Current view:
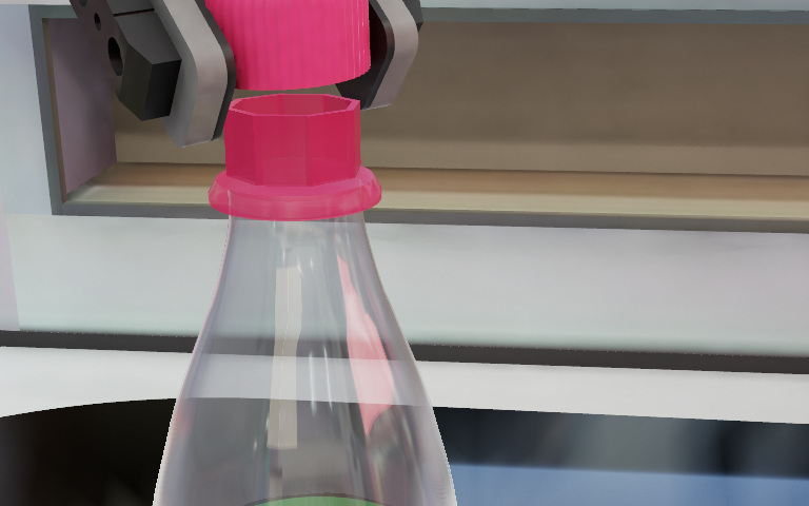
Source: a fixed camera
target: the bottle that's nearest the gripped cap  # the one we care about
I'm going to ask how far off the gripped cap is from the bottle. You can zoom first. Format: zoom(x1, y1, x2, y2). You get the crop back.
zoom(200, 0, 480, 280)
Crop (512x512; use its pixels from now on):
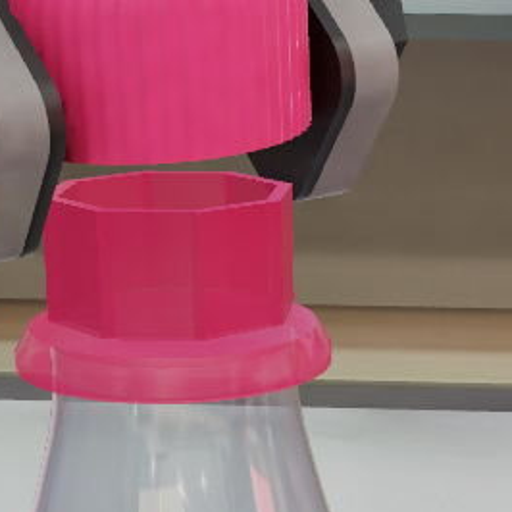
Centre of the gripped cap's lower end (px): (154, 125)
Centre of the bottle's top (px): (169, 190)
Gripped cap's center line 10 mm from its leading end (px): (146, 21)
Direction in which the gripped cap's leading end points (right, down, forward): [0.02, 0.92, 0.40]
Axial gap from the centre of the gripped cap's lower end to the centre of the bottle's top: 6.6 mm
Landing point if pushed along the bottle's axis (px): (156, 193)
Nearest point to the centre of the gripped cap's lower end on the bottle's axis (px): (167, 123)

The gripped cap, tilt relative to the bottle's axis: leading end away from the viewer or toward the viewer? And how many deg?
Away, 5 deg

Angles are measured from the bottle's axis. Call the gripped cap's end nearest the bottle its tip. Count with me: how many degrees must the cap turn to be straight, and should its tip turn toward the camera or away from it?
5 degrees, toward the camera.

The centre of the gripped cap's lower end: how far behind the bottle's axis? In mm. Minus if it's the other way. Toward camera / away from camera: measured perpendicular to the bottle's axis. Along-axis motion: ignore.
-1.5

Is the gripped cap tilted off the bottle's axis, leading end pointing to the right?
Yes
